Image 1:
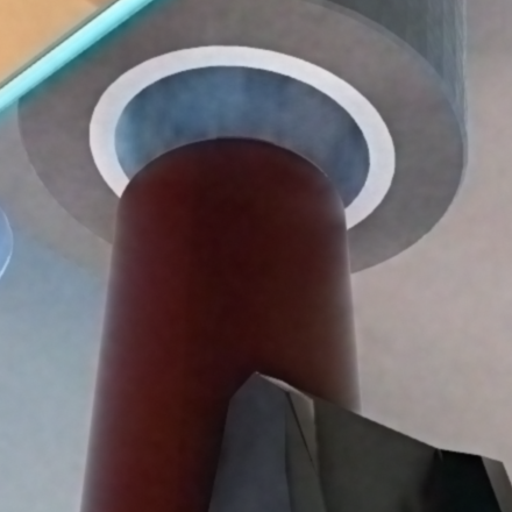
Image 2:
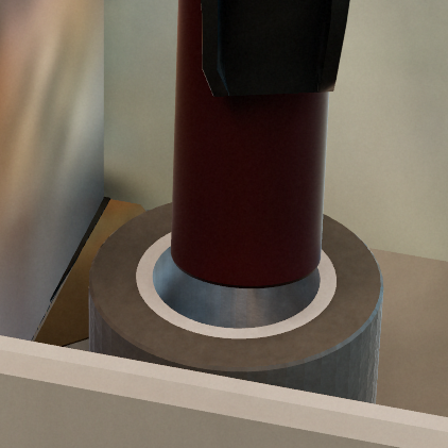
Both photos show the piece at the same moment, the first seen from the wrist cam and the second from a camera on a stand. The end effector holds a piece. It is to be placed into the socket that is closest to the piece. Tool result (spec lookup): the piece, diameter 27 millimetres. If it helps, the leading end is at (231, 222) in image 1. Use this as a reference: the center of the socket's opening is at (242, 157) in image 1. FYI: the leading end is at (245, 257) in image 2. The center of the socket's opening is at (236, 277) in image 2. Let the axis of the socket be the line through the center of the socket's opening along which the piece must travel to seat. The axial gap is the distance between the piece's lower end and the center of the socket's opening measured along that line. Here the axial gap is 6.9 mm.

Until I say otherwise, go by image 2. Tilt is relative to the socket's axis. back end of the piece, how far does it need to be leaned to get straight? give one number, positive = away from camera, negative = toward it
-11.0°
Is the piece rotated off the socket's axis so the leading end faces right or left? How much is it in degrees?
left, 0.3°
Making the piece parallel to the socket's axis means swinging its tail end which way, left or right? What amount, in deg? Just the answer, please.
left, 0.3°
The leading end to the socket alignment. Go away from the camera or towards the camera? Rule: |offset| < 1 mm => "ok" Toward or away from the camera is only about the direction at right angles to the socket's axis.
away
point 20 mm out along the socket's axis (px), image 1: (221, 295)
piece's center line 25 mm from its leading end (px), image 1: (228, 388)
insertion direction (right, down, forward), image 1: [0.07, -0.76, 0.64]
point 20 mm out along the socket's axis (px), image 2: (239, 186)
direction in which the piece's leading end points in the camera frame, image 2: [-0.04, 0.92, 0.38]
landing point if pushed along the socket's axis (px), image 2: (244, 288)
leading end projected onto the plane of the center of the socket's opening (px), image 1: (238, 177)
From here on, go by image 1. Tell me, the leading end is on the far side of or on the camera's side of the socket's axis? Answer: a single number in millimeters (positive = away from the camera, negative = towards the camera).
4
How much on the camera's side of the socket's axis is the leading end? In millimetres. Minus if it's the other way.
-4
